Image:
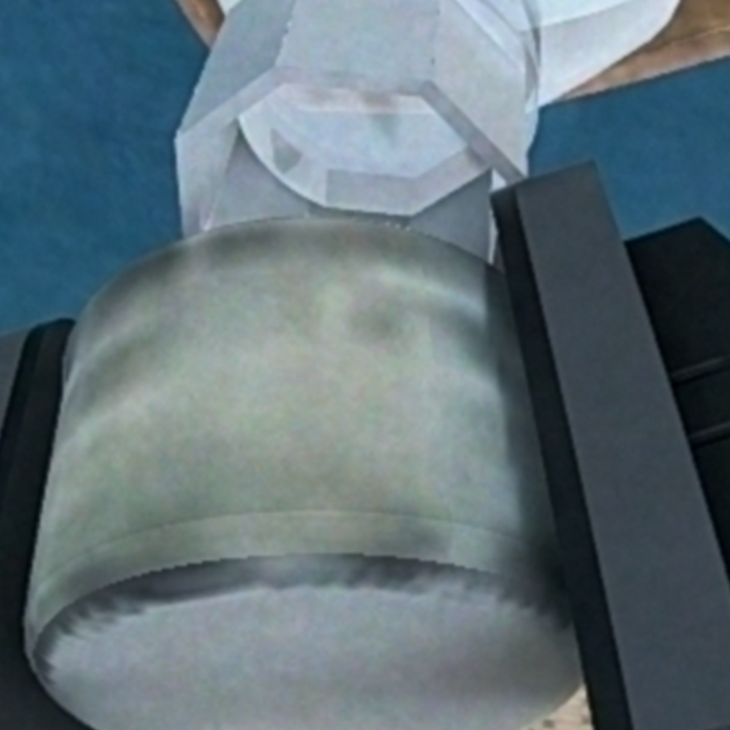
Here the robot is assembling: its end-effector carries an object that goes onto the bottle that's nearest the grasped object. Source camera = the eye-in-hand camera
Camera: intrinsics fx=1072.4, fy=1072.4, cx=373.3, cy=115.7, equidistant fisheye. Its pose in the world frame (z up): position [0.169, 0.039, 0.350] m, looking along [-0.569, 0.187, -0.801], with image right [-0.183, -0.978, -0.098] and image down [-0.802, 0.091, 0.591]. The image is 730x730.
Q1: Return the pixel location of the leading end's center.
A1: (310, 397)
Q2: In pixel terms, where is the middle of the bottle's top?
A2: (346, 212)
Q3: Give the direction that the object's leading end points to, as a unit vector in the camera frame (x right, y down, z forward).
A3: [-0.05, -0.59, 0.80]
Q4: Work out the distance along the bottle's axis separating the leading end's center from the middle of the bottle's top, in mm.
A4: 14 mm
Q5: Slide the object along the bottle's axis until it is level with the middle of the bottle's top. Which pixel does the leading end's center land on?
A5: (336, 255)
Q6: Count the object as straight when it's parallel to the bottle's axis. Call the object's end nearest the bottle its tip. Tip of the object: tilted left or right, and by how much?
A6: Left by 8°
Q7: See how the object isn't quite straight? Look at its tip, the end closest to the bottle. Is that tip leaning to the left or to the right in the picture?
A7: Left
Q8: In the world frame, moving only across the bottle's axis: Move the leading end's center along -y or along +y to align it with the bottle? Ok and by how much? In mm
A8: -y, 2 mm
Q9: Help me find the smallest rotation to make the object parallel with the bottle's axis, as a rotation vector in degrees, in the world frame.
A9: [-8, 2, 0]
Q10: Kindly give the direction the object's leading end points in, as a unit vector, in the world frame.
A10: [0.03, 0.14, -0.99]
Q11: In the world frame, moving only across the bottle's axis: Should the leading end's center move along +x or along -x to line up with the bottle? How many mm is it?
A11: +x, 4 mm
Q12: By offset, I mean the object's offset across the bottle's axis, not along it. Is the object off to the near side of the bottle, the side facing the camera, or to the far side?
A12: far
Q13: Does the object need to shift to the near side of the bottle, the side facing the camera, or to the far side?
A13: near
